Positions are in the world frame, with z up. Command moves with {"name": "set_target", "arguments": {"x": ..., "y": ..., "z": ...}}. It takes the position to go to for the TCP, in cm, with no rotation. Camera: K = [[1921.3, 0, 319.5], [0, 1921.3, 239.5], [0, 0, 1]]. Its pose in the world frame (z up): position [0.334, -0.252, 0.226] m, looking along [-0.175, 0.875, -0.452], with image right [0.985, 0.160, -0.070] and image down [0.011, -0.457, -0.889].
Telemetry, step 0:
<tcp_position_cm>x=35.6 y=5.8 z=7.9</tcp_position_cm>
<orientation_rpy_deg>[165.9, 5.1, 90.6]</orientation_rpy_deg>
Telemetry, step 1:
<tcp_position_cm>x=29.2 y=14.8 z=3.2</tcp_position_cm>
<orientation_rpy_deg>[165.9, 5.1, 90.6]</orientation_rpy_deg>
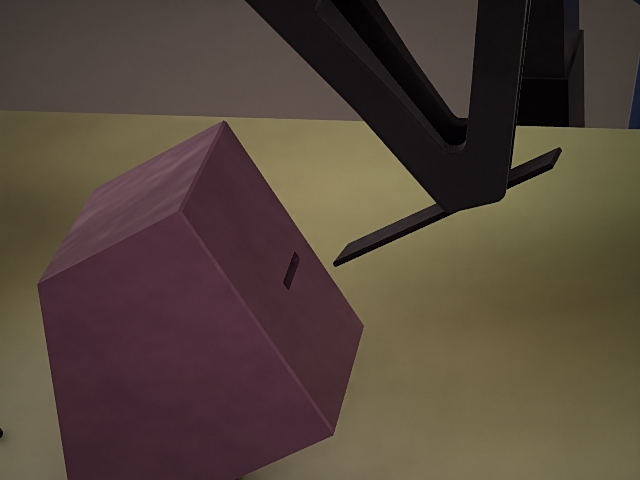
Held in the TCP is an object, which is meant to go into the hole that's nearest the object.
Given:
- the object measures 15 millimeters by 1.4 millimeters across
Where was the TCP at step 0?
x=35.6 y=5.8 z=7.9
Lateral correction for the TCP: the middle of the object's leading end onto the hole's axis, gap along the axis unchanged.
{"name": "set_target", "arguments": {"x": 28.9, "y": 13.8, "z": 3.7}}
